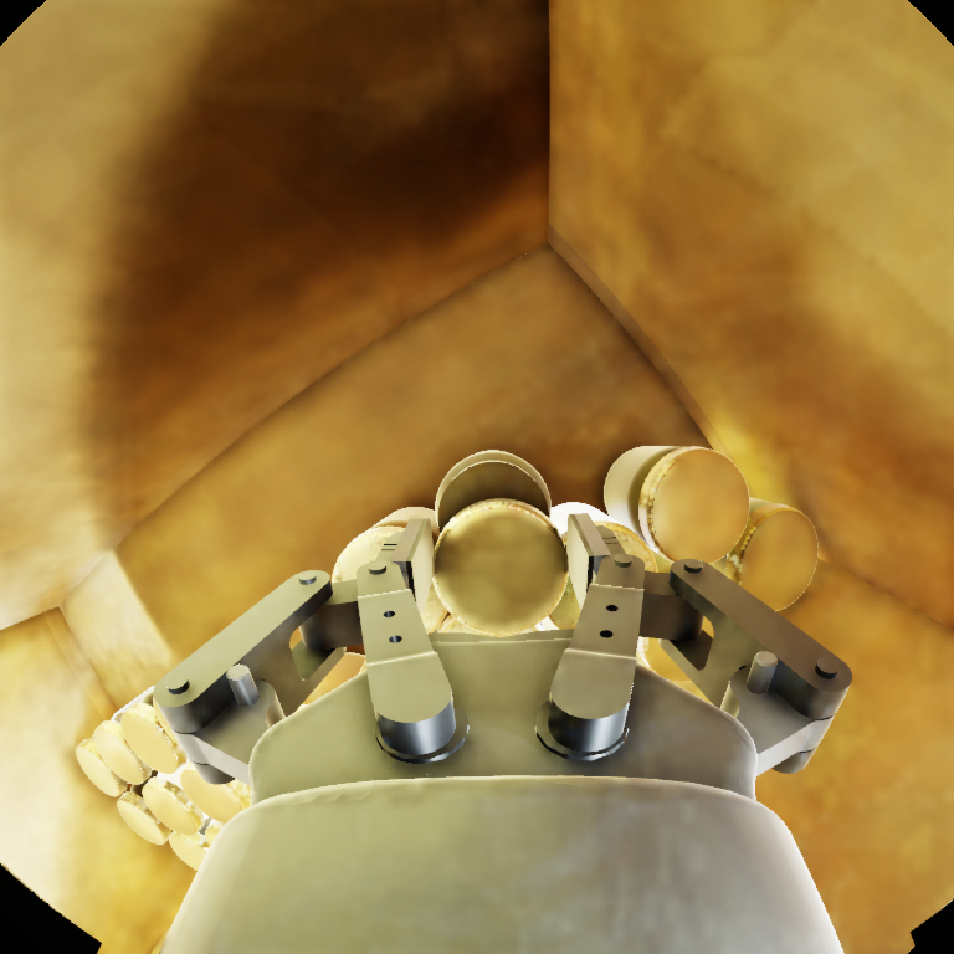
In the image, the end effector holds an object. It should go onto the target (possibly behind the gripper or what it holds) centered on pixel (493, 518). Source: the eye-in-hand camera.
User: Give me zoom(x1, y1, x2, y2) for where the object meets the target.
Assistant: zoom(300, 450, 610, 760)
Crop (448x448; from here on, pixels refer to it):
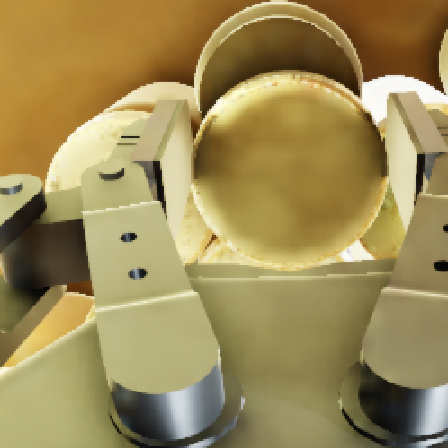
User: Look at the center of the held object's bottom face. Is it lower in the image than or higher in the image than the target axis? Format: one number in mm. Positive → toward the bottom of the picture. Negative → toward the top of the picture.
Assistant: +17
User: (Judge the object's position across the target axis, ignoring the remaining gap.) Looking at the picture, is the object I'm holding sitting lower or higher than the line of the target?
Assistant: lower
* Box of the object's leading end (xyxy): [192, 70, 386, 257]
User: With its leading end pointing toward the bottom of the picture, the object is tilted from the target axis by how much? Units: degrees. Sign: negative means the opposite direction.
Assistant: +3.5
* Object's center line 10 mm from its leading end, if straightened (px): (289, 177)
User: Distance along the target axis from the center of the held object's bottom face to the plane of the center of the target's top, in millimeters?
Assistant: Hard to tell from nearly end-on: probably 0 to 13 mm. A side view would help.
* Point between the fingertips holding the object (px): (289, 138)
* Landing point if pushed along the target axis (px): (288, 161)
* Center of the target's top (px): (279, 99)
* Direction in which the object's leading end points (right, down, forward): [0.05, -0.01, 1.00]
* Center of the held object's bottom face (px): (289, 167)
